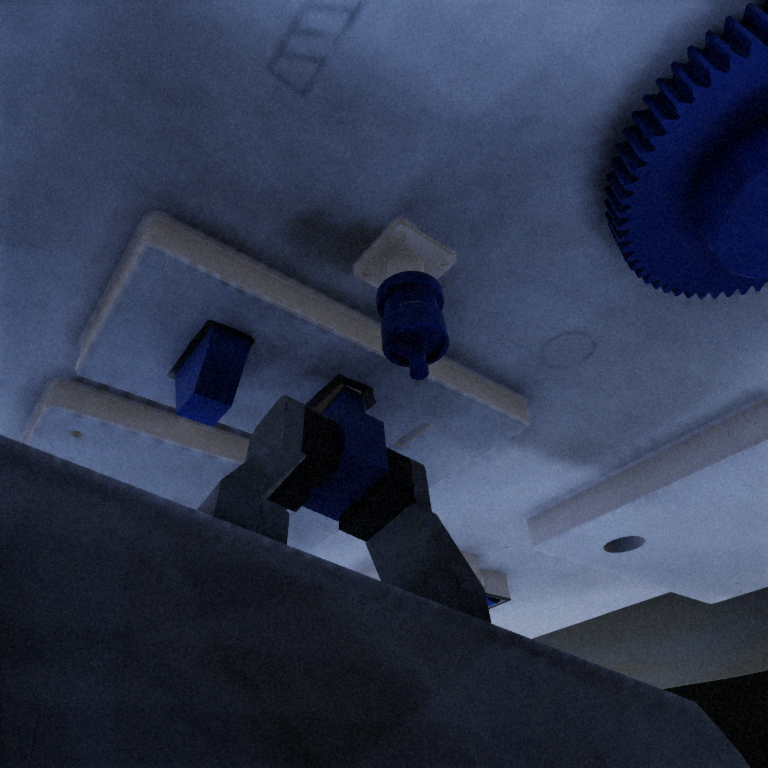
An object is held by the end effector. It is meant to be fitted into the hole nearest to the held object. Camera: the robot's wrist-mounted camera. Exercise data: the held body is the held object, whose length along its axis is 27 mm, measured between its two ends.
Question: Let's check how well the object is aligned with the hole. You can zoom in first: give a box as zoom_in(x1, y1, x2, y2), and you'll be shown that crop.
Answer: zoom_in(200, 300, 430, 530)
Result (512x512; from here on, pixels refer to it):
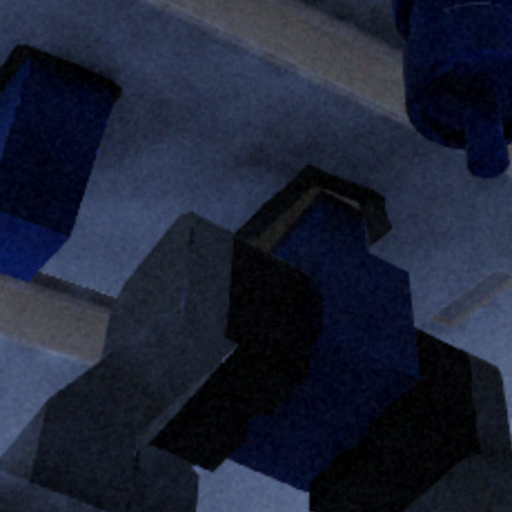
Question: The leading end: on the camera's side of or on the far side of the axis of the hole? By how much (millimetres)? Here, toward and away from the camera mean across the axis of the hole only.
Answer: Camera's side, 3.5 mm
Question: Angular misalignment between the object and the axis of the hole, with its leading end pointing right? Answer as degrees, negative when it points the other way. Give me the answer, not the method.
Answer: 0
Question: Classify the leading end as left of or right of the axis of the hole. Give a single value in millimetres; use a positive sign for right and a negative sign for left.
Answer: 0.5
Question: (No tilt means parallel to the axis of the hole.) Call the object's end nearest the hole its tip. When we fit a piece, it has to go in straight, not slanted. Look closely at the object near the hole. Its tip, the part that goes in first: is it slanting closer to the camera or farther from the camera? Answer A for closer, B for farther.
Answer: B
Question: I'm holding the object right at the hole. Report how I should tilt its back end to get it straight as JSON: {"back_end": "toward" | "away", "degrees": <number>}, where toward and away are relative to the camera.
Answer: {"back_end": "away", "degrees": 13}
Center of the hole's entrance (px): (306, 236)
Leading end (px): (310, 248)
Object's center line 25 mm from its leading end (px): (312, 404)
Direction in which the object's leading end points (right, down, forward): [-0.07, -0.61, 0.79]
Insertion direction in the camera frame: [-0.06, -0.78, 0.63]
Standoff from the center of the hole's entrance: 4.4 mm
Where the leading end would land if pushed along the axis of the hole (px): (310, 219)
